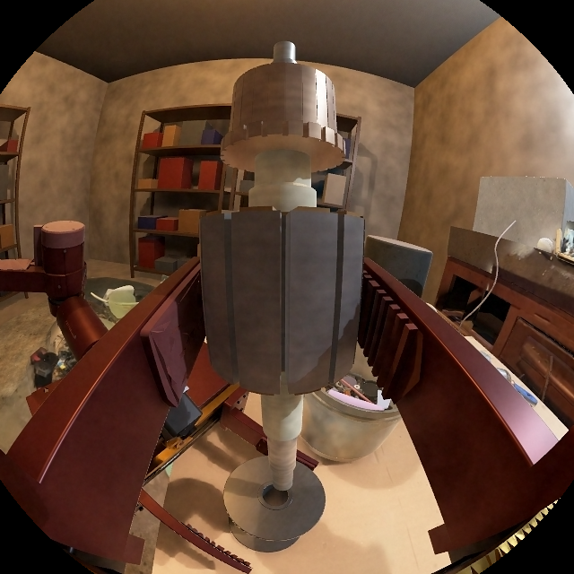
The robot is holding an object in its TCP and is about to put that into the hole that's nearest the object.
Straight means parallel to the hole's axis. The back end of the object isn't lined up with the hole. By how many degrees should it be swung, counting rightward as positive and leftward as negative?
+9°
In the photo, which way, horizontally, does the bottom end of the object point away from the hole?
Right
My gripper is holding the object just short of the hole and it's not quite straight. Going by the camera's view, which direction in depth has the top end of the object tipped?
Away from the camera
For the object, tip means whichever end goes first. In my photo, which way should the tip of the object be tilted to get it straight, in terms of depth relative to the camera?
Away from the camera
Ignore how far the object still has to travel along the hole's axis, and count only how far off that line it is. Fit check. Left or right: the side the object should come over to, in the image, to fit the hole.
Left
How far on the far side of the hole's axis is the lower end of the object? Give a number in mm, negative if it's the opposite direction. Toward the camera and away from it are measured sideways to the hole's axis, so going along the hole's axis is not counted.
+2.7
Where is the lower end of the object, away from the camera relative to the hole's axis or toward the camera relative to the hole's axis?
away
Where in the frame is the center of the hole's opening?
x=275, y=494
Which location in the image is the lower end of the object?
x=282, y=483
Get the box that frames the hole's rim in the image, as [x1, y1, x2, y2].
[262, 484, 288, 505]
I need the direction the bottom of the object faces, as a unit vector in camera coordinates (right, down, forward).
[-0.01, 0.98, 0.21]
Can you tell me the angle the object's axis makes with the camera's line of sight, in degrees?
31°
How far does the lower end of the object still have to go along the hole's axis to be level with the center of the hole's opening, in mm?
12.7 mm
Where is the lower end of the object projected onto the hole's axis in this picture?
x=277, y=487
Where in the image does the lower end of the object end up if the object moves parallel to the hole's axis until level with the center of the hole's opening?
x=279, y=491
